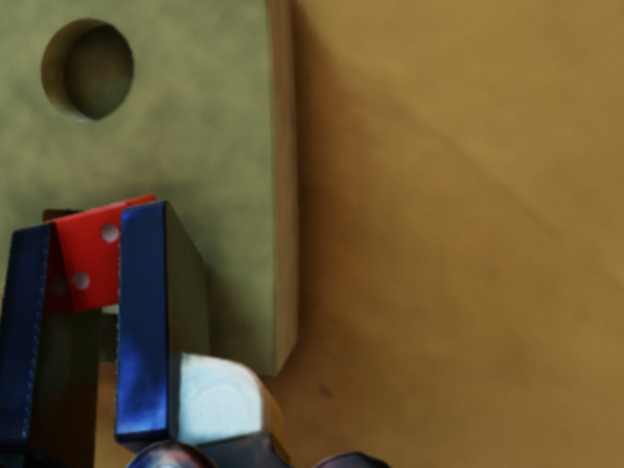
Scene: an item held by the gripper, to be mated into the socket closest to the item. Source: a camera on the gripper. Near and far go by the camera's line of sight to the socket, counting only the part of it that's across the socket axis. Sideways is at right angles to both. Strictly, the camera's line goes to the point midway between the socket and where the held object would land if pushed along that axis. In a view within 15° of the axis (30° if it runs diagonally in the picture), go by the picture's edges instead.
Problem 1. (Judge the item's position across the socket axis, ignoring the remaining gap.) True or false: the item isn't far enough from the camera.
True

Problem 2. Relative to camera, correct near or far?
Far

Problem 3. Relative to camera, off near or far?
Near

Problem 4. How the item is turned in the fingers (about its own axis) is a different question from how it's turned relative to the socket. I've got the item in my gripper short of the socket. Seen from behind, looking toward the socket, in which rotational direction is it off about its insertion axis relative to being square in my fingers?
Counter-clockwise

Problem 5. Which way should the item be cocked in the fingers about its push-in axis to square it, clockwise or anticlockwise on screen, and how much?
clockwise, 3°

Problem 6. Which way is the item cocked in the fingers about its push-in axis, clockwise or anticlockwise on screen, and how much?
anticlockwise, 3°

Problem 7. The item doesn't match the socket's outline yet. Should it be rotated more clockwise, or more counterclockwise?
It should be rotated more clockwise.

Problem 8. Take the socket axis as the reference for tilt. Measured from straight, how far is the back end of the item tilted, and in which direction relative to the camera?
4°, toward the camera

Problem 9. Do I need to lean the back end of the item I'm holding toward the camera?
No.
